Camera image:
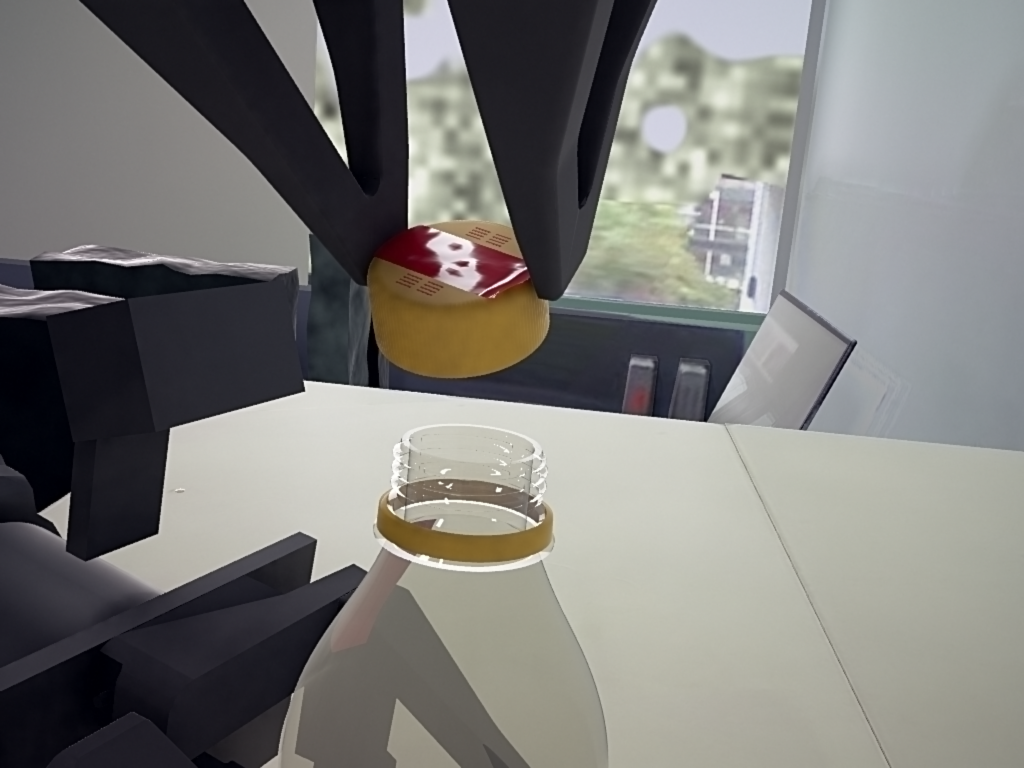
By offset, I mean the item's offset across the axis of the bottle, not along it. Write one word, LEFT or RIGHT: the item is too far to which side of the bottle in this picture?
LEFT
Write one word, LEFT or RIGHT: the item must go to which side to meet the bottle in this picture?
RIGHT
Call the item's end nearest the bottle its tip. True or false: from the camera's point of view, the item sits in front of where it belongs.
False
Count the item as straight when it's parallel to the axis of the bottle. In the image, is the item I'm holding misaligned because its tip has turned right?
Yes
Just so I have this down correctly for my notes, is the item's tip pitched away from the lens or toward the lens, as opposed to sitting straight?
Away
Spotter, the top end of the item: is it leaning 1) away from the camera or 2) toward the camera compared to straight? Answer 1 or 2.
2
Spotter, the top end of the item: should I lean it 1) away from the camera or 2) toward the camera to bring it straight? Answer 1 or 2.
1
